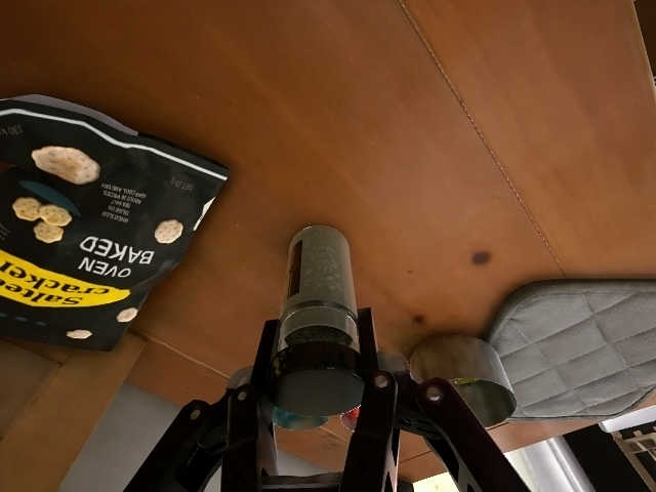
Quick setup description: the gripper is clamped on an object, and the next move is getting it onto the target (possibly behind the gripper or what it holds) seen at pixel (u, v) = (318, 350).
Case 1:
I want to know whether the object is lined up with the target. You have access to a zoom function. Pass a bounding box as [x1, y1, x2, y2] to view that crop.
[240, 270, 400, 430]
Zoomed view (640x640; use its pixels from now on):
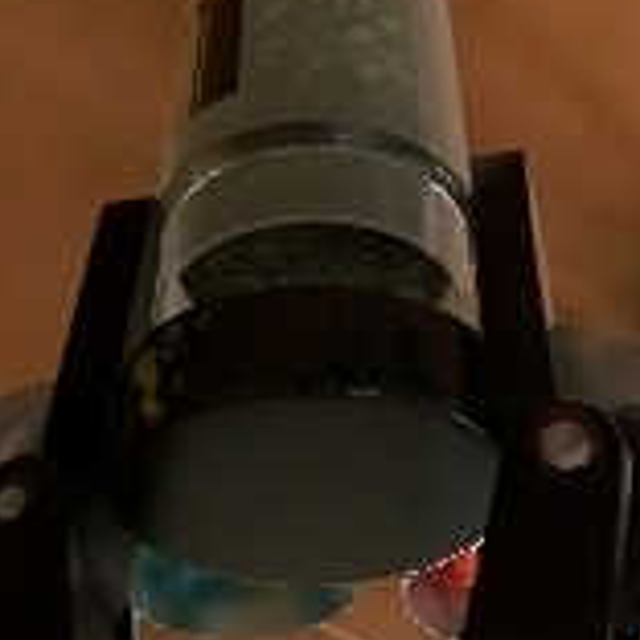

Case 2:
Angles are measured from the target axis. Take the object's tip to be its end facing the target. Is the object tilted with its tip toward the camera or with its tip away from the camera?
It's tilted 4° with its tip toward the camera.

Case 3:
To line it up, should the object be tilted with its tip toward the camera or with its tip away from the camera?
Tilt it 4° with its tip away from the camera.

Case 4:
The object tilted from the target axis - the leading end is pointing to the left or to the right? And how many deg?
0°

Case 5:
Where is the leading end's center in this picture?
(313, 394)

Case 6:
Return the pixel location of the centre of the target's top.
(315, 323)

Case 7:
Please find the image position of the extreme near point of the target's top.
(316, 213)

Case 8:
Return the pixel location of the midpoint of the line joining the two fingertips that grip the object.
(326, 216)

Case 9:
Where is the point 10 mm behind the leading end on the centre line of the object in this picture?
(312, 479)

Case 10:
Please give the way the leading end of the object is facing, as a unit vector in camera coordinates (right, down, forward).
[-0.02, -0.63, 0.78]

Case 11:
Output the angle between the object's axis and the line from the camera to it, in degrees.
61°

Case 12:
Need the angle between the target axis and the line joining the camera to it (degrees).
53°

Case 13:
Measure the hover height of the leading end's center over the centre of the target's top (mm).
11.8 mm

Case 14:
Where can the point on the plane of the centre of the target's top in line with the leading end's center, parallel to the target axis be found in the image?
(314, 309)

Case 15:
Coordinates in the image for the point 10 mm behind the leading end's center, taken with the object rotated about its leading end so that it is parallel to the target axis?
(312, 475)

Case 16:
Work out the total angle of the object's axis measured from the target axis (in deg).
4°
